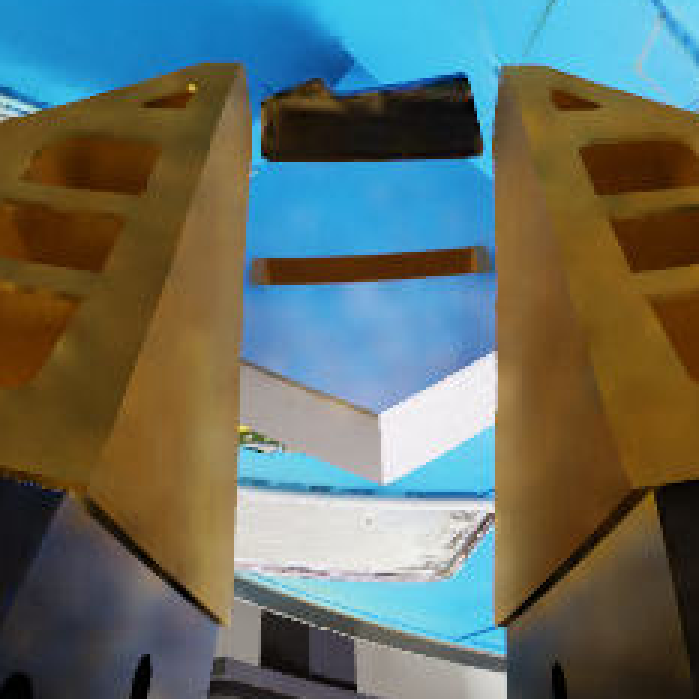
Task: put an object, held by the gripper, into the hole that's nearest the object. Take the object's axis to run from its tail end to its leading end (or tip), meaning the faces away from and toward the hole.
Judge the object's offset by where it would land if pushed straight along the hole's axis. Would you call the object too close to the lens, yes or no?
Yes
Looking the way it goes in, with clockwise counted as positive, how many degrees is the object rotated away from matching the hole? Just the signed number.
+3
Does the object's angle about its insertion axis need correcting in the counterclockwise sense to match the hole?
Yes.
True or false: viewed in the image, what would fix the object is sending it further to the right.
False
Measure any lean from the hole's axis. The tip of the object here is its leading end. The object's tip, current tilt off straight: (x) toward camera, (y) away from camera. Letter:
x
